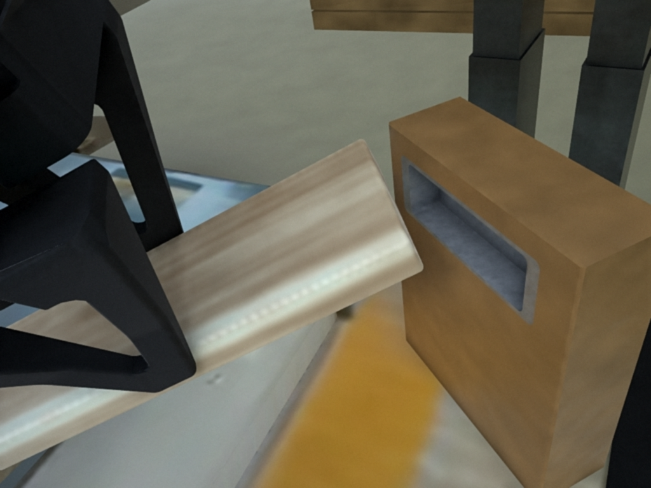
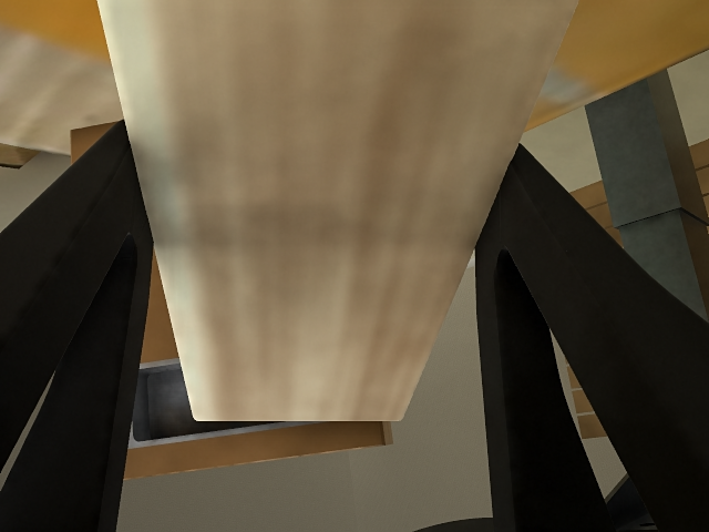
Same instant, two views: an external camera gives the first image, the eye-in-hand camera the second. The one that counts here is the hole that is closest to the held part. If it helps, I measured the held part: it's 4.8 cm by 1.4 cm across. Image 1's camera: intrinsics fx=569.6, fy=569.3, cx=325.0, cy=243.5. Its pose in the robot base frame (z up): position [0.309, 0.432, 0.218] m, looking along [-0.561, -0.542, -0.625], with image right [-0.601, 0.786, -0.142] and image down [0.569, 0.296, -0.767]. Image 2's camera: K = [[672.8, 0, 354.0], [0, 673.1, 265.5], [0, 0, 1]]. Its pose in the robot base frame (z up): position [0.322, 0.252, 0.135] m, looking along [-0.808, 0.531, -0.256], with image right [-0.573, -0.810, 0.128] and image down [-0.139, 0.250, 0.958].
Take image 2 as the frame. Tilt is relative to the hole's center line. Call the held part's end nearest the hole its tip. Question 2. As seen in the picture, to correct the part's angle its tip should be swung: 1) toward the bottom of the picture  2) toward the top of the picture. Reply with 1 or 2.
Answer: 2

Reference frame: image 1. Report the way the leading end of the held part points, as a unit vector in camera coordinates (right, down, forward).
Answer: [0.88, -0.44, -0.18]

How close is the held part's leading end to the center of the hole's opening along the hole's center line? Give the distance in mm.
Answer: 9.6 mm

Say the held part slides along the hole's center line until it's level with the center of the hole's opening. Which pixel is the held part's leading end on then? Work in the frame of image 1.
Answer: (420, 187)

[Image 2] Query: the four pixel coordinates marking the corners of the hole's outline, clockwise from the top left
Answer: (130, 370), (327, 341), (335, 414), (133, 442)

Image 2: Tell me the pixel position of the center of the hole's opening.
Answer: (230, 391)

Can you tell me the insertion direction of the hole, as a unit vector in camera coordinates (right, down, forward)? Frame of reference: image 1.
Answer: [0.90, -0.37, 0.25]

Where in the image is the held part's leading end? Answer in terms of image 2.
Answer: (299, 394)

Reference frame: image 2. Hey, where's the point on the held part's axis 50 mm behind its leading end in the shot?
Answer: (311, 274)

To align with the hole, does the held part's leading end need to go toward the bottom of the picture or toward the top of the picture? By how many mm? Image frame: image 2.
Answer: Up, 1.4 mm

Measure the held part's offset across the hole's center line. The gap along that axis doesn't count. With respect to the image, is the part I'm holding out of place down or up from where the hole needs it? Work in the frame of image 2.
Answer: down

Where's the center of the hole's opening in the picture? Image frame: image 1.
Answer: (460, 231)

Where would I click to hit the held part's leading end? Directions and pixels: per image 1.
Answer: (392, 198)

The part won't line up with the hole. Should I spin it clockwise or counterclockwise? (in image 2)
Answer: Spin it 5° counterclockwise.

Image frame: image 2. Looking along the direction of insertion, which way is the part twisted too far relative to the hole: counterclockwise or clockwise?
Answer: clockwise

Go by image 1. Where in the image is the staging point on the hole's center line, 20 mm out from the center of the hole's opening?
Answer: (396, 259)

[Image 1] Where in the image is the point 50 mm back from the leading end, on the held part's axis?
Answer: (244, 272)

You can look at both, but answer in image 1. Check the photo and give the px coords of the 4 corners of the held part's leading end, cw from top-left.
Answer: (362, 135), (378, 165), (426, 271), (409, 241)

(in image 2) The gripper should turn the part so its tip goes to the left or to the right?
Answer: So the tip goes to the right.

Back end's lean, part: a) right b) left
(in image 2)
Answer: a

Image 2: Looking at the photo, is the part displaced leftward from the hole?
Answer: No

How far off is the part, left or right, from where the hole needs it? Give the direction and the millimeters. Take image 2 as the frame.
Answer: 20.0 mm right

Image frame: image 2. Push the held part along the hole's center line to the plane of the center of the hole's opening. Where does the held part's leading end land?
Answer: (308, 396)

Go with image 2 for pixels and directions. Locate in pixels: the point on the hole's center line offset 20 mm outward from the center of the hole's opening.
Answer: (202, 386)

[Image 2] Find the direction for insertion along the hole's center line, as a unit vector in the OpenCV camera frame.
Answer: [0.13, 0.24, 0.96]
